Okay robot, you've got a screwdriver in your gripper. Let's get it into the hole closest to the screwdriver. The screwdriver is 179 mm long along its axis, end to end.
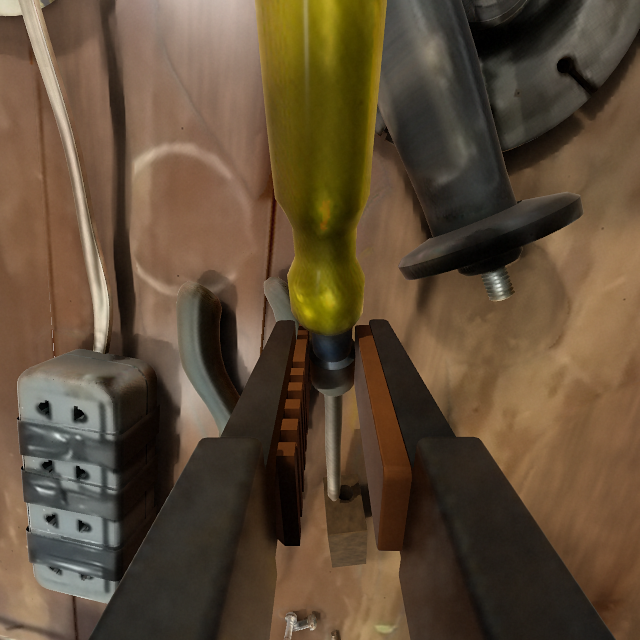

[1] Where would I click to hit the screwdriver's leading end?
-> (333, 498)

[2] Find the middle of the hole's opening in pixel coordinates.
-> (344, 492)

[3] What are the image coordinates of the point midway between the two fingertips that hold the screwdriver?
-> (332, 352)

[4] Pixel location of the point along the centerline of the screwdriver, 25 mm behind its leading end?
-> (334, 469)

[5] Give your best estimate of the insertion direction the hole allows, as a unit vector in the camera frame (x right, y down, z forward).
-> [0.07, 0.79, 0.61]

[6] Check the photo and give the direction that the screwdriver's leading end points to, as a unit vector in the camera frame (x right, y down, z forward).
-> [0.02, 0.76, 0.65]

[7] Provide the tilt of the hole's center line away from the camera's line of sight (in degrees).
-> 24°

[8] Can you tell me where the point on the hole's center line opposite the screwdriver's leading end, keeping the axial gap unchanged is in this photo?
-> (344, 484)

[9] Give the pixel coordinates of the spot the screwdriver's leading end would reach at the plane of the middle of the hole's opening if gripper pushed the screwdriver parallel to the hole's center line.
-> (334, 506)

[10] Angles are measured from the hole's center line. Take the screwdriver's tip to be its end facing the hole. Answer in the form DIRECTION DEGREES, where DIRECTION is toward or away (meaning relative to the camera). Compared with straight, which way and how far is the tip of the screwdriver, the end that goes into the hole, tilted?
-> away 3

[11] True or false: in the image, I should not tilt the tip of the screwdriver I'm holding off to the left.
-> True

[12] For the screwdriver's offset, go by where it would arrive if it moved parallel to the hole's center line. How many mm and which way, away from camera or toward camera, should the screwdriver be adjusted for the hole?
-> 5.2 mm away from the camera.

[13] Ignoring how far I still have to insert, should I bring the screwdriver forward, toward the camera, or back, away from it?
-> I should bring it back.

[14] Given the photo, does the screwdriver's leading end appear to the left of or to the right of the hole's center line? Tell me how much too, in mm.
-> Left, 4.4 mm

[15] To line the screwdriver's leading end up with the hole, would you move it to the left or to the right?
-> Right
